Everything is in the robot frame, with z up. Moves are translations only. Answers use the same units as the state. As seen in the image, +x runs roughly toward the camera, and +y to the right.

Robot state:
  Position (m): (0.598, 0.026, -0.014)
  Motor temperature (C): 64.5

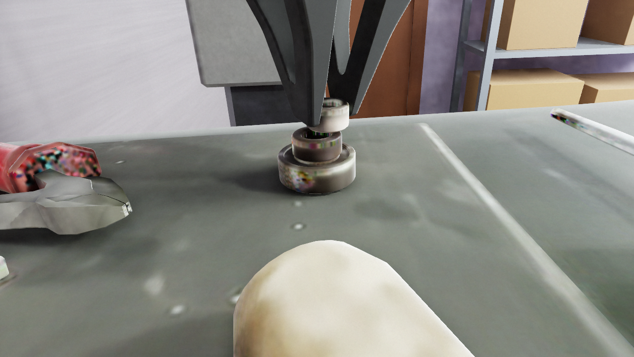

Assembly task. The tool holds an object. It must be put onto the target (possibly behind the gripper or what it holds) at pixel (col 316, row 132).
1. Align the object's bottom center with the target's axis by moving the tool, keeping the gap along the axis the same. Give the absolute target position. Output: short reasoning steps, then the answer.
Now at (0.598, 0.026, -0.014)
Move by (0.003, -0.004, 0.000)
x: 0.598 + 0.003 = 0.601
y: 0.026 - 0.004 = 0.022
z: -0.014 + 0.000 = -0.014
So: (0.601, 0.022, -0.014)
